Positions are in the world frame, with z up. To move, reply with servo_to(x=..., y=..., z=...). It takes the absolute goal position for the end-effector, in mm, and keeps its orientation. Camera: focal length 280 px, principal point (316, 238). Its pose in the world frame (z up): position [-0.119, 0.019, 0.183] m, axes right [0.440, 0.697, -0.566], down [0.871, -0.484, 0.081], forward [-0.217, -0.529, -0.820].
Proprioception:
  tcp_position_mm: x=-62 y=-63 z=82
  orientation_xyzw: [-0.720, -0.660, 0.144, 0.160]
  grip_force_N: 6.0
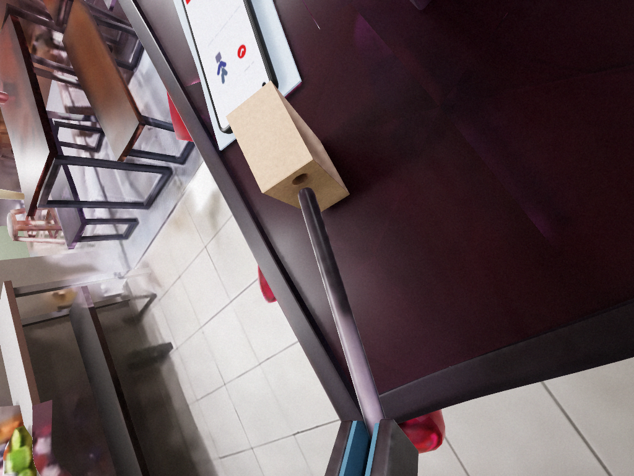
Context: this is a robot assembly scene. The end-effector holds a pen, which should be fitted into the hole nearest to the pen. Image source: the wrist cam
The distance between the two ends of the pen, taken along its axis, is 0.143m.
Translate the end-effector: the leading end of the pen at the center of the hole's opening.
servo_to(x=-67, y=-61, z=84)

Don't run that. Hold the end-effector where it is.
servo_to(x=-62, y=-63, z=82)
